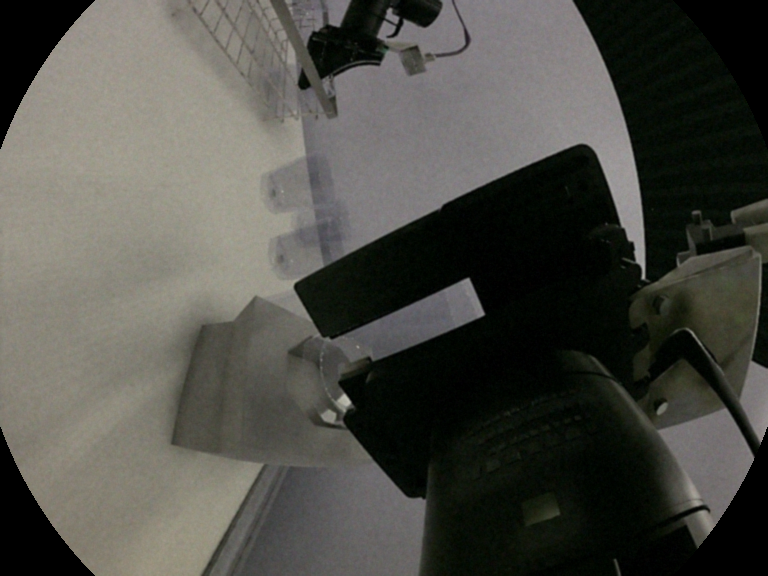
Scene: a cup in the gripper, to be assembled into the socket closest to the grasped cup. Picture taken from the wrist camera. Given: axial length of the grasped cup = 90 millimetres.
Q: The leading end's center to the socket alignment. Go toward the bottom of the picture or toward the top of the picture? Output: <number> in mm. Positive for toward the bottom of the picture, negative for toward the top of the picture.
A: -0.9
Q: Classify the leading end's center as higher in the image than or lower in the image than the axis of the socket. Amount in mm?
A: lower, 0.9 mm
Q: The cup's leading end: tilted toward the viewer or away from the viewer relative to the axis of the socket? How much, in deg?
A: toward, 3.7°
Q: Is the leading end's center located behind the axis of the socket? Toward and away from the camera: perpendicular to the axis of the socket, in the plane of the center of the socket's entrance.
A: no
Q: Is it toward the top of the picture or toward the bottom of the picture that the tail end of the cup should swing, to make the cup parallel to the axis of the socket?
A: up
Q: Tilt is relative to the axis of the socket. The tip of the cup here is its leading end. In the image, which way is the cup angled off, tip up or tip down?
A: Tip up
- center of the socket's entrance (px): (328, 381)
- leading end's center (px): (337, 378)
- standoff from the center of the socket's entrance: 23.2 mm
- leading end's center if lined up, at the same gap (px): (349, 370)
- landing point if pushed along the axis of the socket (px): (315, 389)
